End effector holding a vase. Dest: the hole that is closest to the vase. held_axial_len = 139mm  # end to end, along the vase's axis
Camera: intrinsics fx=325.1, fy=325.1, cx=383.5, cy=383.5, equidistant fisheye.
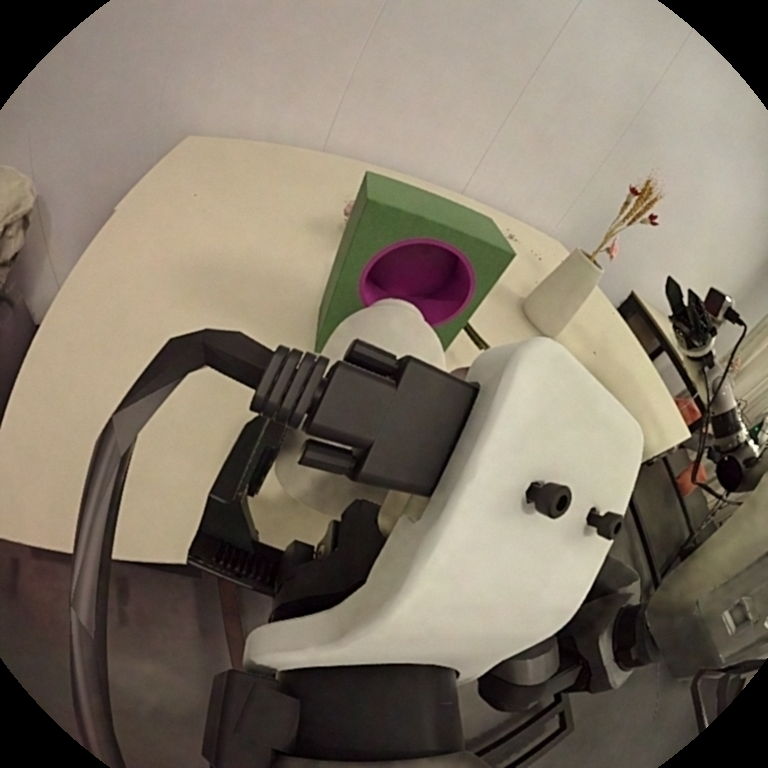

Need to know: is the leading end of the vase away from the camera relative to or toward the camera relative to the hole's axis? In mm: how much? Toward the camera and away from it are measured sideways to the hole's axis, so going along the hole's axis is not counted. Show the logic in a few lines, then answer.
Leading end at x=393, y=324, hole at x=418, y=289
Gap along the axis ≈ 9.1 mm
Pushed straight in, it lands at x=392, y=316
Its miss has a component of 22.9 px away from the camera
Scale that way ≈ 1.02 px/mm
Offset = 22.9 / 1.02 = 22.5 mm
Answer: away, 22.5 mm

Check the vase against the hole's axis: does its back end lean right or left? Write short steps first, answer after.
Leading end at x=393, y=324
50 mm back along its center line: x=383, y=369
If it were straight, that would be at x=399, y=378
The difference has a component of 14.5 px left
At about 1.56 px/mm, that's 14.5 / 1.56 = 9.3 mm
Its back end leans asin(9.3 / 50) = 11° that way, so its leading end points right
Answer: left

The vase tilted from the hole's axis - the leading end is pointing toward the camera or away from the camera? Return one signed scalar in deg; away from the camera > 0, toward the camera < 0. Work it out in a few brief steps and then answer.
Leading end at x=393, y=324
50 mm back along its center line: x=383, y=369
If it were straight, that would be at x=399, y=378
The difference has a component of 8.9 px toward the camera
At about 0.96 px/mm, that's 8.9 / 0.96 = 9.3 mm
Its back end leans asin(9.3 / 50) = 11° that way, so its leading end points away from the camera
Answer: 11

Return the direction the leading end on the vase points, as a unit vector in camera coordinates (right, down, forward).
[0.16, -0.70, 0.69]

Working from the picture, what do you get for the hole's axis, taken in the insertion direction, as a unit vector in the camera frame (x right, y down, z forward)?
[-0.06, -0.81, 0.58]
